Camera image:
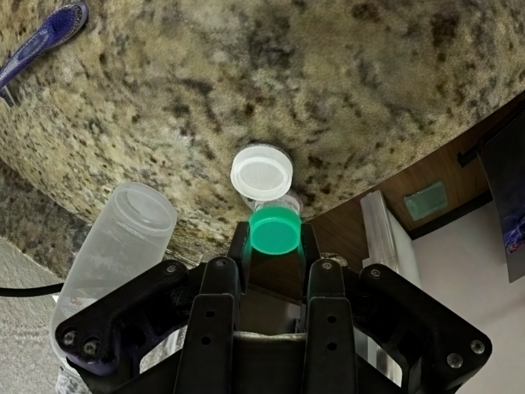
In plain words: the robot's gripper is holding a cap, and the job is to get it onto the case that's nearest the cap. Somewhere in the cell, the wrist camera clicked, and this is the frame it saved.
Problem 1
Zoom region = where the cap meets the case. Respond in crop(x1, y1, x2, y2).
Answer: crop(220, 180, 320, 280)
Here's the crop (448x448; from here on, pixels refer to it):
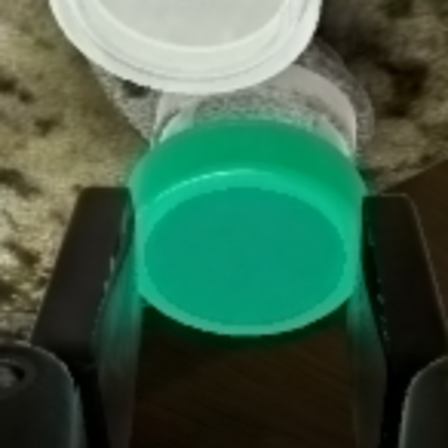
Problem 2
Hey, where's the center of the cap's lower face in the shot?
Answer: (245, 212)
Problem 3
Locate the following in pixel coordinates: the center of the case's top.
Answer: (253, 157)
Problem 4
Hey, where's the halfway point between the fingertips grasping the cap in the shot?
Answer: (245, 253)
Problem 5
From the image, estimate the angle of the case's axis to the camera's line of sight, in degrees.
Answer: 53 deg
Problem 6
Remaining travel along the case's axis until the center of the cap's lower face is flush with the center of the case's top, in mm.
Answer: 10.0 mm
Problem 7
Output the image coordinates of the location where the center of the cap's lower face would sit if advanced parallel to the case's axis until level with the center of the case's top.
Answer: (252, 149)
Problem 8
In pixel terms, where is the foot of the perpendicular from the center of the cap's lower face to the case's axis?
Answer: (247, 219)
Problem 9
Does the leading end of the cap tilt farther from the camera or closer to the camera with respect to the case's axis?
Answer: farther
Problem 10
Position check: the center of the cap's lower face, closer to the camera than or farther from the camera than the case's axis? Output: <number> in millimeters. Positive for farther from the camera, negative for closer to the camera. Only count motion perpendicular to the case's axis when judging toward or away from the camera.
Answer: -1.7
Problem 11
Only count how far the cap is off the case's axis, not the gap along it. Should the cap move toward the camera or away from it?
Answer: away
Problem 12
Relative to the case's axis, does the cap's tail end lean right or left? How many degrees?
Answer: right, 3 deg
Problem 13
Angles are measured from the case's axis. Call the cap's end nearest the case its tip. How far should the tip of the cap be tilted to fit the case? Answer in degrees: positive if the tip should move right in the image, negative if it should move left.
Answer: +3°
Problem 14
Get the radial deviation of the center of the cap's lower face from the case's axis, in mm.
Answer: 1.7 mm
